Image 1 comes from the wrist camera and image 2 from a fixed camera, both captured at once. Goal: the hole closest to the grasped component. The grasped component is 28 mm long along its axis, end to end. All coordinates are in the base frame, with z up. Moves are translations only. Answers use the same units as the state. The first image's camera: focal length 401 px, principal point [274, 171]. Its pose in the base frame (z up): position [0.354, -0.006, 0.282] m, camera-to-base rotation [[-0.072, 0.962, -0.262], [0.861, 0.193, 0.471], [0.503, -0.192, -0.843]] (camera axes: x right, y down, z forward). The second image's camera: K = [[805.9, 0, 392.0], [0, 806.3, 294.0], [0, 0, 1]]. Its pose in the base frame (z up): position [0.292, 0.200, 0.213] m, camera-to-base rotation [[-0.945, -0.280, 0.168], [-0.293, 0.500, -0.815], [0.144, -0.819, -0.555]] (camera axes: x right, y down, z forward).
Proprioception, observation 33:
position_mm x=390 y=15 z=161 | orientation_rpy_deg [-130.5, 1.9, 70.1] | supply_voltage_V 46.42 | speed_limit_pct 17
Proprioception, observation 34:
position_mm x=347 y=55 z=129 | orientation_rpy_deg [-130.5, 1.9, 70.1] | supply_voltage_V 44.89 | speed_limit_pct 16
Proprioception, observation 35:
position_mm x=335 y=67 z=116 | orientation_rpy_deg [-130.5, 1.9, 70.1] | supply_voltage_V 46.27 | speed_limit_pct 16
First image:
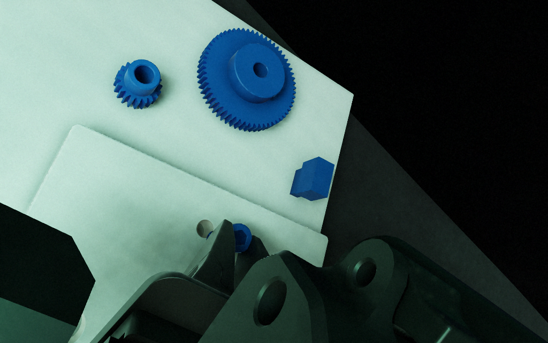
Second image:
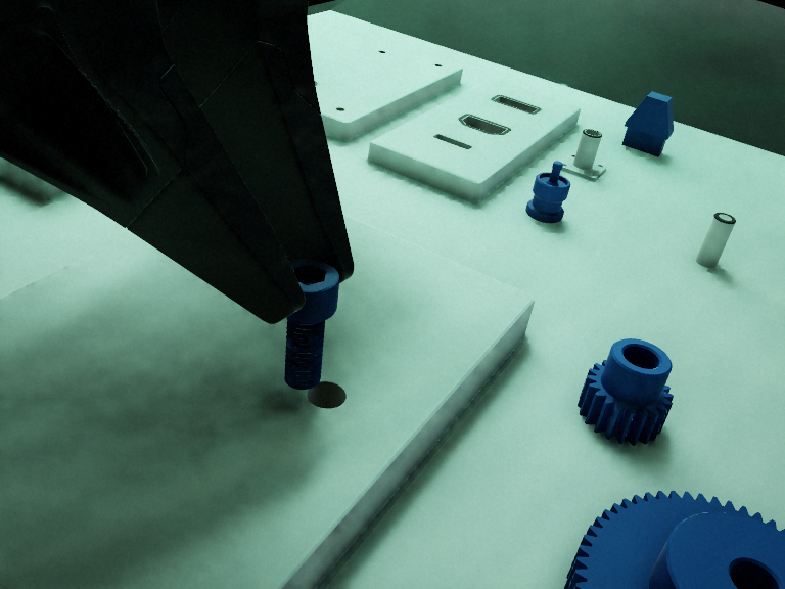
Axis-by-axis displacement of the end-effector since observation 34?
x=-12 y=12 z=-13
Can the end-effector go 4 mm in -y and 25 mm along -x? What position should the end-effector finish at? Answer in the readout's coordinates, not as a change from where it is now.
x=310 y=63 z=116
